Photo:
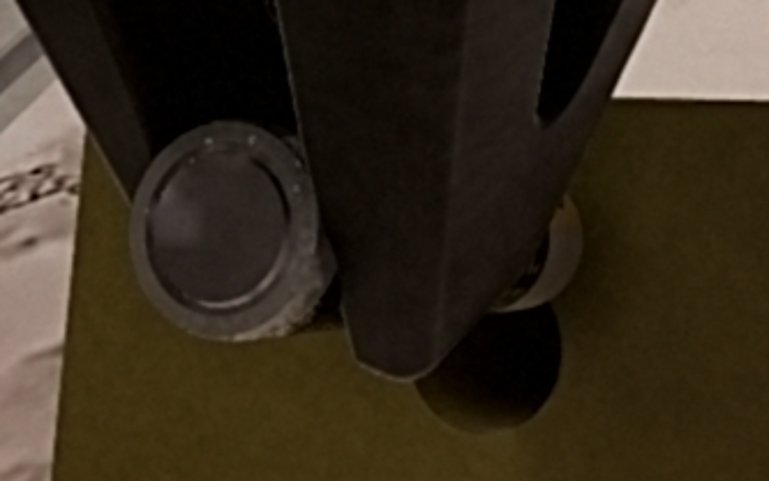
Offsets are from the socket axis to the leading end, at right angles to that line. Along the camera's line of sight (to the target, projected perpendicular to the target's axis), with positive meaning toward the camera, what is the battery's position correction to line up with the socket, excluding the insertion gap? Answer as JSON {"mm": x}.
{"mm": -5.0}
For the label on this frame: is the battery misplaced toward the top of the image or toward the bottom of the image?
Top
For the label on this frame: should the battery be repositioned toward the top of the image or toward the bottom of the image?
Bottom
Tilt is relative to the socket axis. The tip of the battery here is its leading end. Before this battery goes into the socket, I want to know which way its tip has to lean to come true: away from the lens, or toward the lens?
Toward the lens
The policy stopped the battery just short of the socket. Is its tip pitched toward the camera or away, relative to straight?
Its tip is pitched away from the camera.
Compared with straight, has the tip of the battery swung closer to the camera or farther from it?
farther
